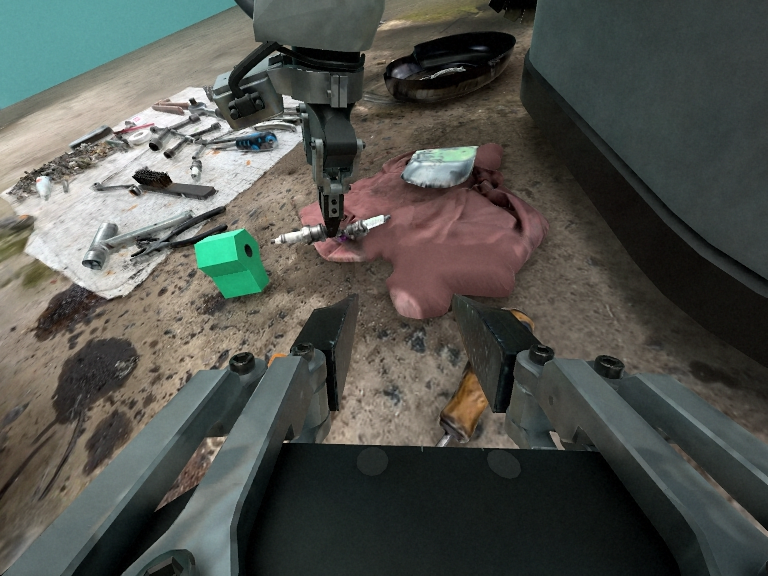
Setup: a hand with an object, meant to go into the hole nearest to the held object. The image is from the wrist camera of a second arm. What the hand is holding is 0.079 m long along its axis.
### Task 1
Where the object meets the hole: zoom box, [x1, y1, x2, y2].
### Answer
[220, 210, 340, 330]
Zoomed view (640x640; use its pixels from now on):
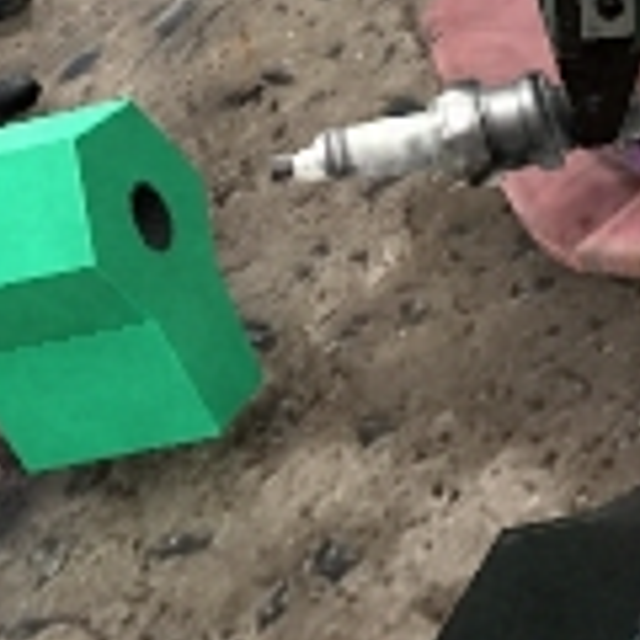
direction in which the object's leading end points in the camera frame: [-0.97, 0.22, -0.06]
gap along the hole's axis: 33 mm
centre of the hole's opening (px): (151, 216)

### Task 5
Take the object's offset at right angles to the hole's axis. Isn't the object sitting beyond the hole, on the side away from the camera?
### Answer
No
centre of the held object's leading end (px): (273, 171)

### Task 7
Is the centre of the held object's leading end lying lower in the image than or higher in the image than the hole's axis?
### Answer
higher

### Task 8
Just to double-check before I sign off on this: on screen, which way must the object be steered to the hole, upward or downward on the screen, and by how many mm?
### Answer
Downward, 4 mm

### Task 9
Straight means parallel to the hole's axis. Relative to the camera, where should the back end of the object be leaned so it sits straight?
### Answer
Toward the camera

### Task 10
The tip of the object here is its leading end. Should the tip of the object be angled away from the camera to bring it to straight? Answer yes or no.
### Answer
yes
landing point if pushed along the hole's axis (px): (130, 202)
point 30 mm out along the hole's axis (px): (278, 189)
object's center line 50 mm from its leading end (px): (507, 122)
